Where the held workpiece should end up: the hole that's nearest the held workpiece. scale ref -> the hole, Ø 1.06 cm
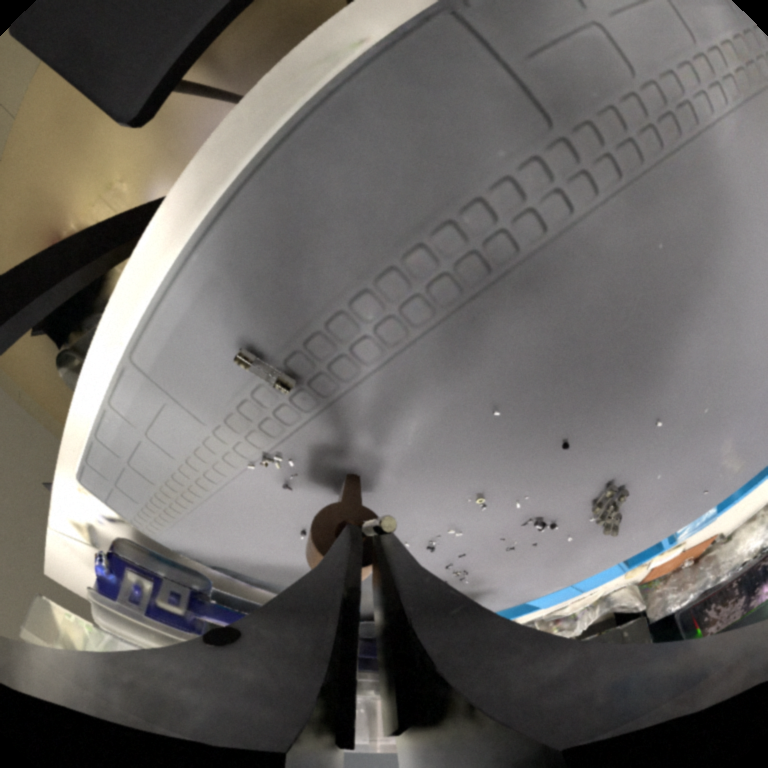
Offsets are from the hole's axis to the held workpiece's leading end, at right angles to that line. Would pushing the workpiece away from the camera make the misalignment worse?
No
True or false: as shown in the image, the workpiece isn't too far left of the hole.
True
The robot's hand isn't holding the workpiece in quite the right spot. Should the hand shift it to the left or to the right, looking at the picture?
It should shift it to the left.
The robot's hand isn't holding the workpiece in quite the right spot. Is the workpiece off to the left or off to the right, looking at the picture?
It's off to the right.
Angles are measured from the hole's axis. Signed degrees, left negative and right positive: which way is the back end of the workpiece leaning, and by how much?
+15°
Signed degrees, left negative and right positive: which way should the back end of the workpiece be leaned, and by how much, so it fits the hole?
-15°
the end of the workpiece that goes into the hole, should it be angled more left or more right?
right
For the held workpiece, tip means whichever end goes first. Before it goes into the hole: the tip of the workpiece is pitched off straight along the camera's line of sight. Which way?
Away from the lens
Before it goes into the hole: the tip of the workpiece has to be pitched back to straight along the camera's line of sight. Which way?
Toward the lens
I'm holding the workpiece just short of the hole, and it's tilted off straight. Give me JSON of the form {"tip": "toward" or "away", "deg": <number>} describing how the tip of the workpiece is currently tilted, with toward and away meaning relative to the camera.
{"tip": "away", "deg": 19}
